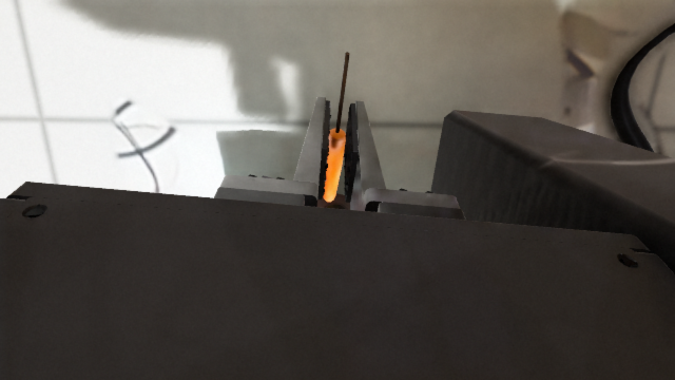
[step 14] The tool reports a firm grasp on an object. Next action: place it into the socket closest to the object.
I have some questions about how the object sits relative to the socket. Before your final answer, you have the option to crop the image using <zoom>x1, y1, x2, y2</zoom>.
<zoom>280, 140, 390, 250</zoom>
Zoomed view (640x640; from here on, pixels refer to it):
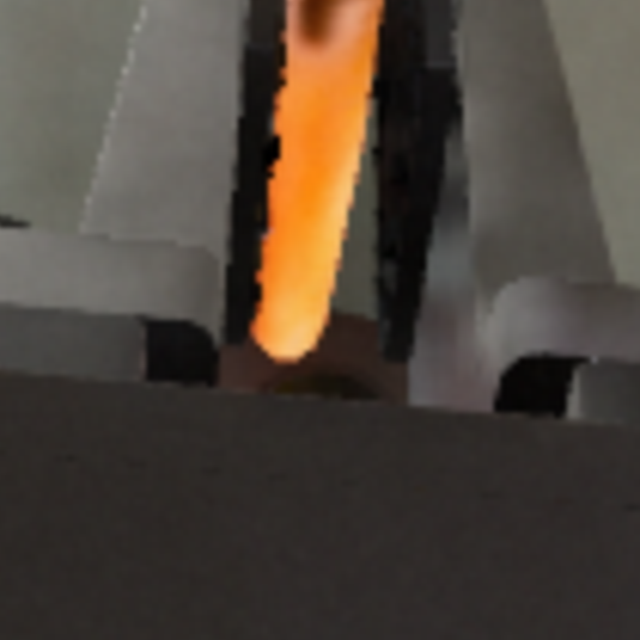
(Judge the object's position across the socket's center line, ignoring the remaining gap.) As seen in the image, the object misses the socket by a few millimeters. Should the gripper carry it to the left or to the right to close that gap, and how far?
To the right, 3.9 mm
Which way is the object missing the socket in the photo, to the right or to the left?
It's missing it to the left.
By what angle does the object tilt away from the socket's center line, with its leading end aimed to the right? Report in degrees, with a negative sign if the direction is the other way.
-4
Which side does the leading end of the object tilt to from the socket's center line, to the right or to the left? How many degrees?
4 degrees left
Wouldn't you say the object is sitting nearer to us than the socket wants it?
No
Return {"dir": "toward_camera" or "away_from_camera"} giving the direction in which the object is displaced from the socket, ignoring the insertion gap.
{"dir": "away_from_camera"}
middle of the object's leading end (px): (284, 339)
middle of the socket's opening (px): (323, 421)
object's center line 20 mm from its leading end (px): (304, 188)
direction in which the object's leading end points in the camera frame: [-0.10, 0.68, 0.72]
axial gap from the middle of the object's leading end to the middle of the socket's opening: 1.4 mm
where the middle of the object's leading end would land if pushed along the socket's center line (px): (284, 349)
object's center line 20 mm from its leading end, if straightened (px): (287, 189)
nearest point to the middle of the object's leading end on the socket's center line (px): (324, 411)
